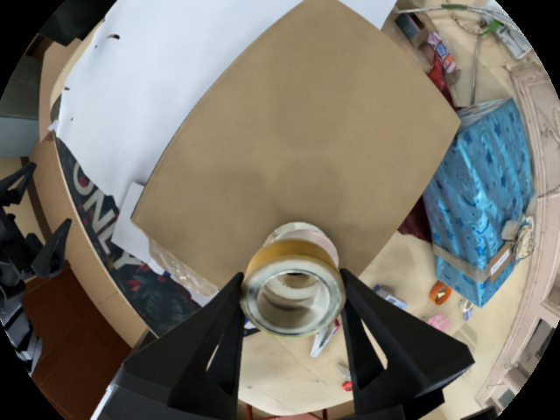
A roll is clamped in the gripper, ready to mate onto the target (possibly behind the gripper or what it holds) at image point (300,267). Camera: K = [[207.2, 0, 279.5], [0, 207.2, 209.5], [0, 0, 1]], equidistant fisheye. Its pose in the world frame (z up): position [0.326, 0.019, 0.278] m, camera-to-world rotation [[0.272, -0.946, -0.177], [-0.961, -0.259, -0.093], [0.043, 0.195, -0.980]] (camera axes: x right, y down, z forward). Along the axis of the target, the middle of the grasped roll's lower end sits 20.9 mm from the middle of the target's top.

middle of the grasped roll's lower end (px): [291, 279]
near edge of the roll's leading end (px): [281, 238]
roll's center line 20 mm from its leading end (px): [293, 300]
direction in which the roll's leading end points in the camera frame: [0.02, -0.20, 0.98]
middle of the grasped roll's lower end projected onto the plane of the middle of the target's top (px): [288, 263]
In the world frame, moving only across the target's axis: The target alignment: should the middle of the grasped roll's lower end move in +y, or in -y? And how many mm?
-y, 8 mm
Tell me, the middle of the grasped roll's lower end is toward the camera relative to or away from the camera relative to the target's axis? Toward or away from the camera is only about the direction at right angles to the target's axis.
toward
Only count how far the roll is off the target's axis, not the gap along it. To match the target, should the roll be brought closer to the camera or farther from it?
Farther
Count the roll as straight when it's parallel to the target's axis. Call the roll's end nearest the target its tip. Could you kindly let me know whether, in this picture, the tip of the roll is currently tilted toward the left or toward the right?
The tip is tilted toward the right.
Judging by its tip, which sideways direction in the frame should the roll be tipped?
Left
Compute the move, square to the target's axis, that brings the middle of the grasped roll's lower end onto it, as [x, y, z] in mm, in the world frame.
[-0.7, -8.4, 0.0]
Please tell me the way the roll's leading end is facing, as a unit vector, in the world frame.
[0.02, -0.06, -1.00]
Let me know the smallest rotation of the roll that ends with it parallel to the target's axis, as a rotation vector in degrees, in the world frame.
[3, 1, 0]
